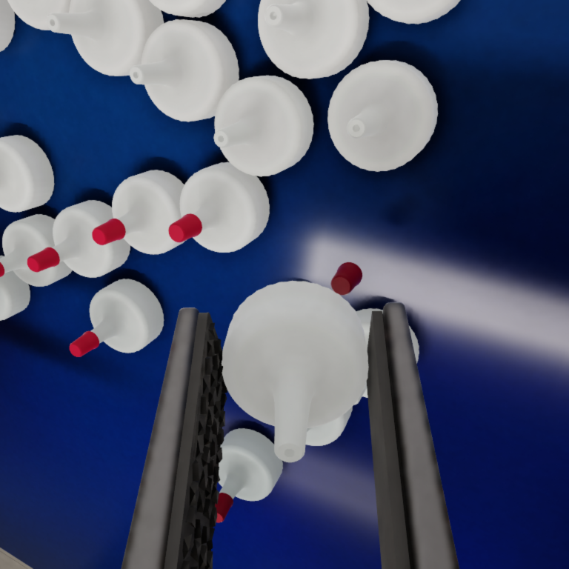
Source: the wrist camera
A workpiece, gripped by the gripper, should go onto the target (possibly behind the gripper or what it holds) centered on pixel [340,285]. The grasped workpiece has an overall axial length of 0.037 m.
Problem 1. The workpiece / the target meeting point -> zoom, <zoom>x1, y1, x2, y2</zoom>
<zoom>180, 230, 380, 430</zoom>
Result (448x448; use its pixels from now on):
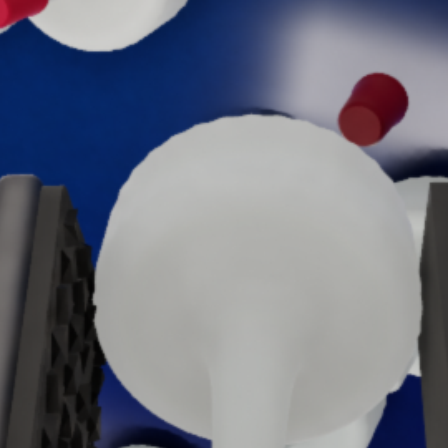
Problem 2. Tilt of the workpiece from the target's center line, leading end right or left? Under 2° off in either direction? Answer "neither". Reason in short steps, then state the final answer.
Leading end at (259, 250)
30 mm back along its center line: (248, 437)
If it were straight, that would be at (134, 412)
The difference has a component of 109.9 px right
At about 10.97 px/mm, that's 109.9 / 10.97 = 10.0 mm
Its back end leans asin(10.0 / 30) = 19° that way, so its leading end points left
So: left
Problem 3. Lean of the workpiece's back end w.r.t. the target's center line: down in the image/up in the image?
down
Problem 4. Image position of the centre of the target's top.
(359, 126)
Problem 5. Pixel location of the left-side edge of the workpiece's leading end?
(108, 248)
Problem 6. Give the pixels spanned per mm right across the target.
7.2
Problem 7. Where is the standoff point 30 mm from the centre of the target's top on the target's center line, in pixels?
(283, 226)
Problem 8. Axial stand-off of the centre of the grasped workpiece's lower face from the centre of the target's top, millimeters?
36.5 mm
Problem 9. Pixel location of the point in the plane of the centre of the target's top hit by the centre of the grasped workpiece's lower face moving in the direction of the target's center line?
(357, 124)
